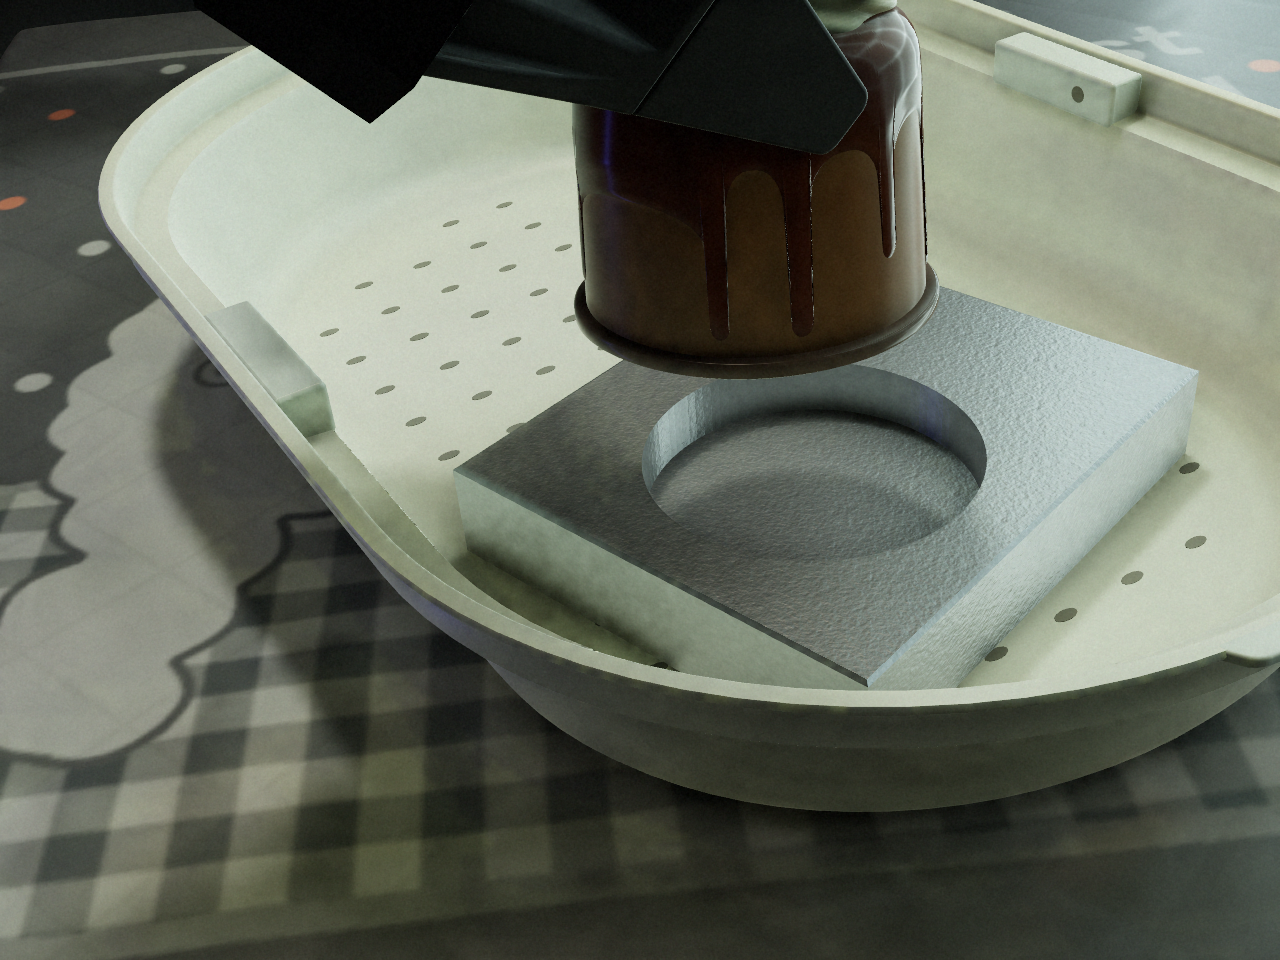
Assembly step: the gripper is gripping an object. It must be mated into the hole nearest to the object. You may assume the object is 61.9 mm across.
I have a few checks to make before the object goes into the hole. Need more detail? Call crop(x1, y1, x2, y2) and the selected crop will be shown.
crop(300, 30, 1040, 770)
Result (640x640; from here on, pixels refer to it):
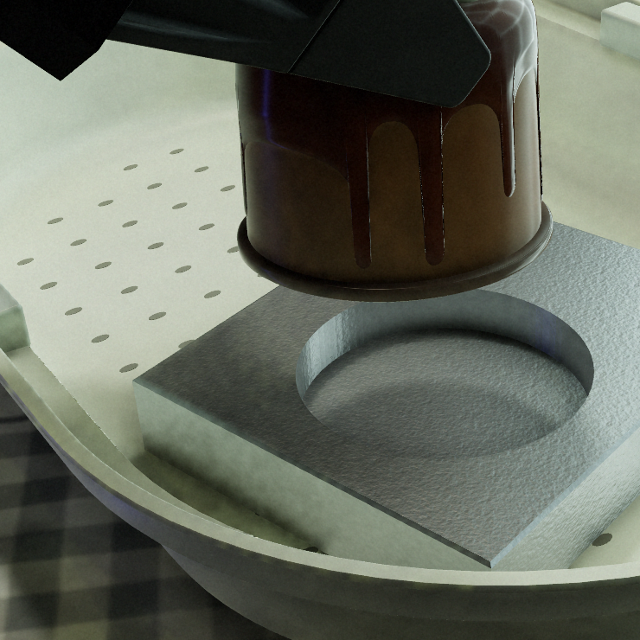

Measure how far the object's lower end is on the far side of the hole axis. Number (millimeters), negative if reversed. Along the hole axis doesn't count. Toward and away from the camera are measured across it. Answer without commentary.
-3

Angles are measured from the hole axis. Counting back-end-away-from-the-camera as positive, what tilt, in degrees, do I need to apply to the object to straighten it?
-6.8 degrees
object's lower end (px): (393, 236)
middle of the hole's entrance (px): (442, 366)
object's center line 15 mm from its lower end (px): (390, 164)
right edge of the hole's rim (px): (593, 362)
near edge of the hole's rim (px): (447, 460)
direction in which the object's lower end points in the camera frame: [0.07, 0.87, 0.49]
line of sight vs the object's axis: 66.8 degrees
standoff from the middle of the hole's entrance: 35 mm
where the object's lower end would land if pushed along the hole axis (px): (398, 376)
